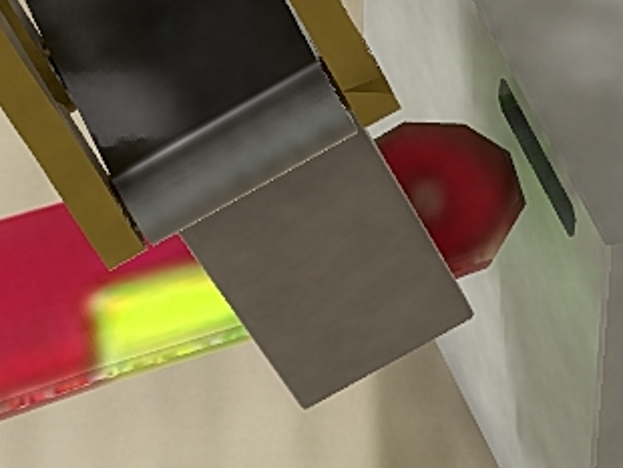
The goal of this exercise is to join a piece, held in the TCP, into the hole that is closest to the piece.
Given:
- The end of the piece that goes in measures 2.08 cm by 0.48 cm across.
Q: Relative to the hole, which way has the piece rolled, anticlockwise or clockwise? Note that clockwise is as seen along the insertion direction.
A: Clockwise

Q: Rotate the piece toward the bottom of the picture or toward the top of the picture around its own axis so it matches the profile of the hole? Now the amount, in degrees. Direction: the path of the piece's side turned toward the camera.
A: 10 degrees up

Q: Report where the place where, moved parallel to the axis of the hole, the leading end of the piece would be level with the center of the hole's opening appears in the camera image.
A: (543, 168)

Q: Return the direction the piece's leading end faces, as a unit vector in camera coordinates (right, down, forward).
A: [0.93, -0.26, 0.24]

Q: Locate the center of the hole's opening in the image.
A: (536, 157)

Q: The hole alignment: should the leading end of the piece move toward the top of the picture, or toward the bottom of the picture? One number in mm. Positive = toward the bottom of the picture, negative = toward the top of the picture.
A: -1.5

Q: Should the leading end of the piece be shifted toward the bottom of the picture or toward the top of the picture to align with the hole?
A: Up

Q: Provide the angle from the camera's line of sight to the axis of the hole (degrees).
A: 75

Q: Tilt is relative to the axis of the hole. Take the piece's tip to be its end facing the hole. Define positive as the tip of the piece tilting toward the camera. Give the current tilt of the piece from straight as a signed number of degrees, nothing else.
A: -3

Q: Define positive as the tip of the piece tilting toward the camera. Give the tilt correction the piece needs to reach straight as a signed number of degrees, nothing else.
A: 3

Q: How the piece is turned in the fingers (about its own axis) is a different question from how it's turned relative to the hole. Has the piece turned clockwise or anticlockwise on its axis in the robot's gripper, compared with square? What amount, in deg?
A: 11 degrees clockwise

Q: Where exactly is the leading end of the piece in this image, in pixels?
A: (516, 177)

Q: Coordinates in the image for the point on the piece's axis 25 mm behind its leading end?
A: (313, 235)

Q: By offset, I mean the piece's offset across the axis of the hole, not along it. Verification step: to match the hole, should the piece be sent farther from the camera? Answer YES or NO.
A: YES

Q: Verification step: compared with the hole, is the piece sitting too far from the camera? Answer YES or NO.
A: NO

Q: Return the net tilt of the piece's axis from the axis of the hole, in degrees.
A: 3
